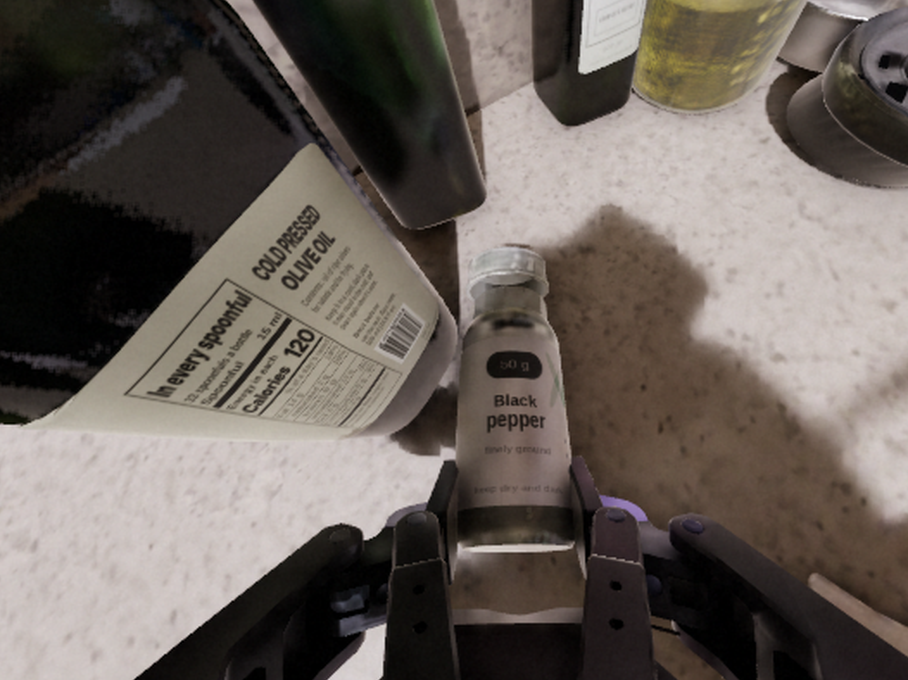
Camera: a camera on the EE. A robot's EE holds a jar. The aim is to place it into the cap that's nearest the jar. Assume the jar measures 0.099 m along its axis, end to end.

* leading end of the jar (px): (509, 307)
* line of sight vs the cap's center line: 64°
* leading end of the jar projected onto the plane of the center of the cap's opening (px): (508, 293)
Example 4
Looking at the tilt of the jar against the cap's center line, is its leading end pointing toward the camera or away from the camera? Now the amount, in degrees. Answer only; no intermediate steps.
away, 11°
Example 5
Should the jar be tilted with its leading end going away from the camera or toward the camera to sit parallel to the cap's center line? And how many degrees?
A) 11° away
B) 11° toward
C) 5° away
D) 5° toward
B
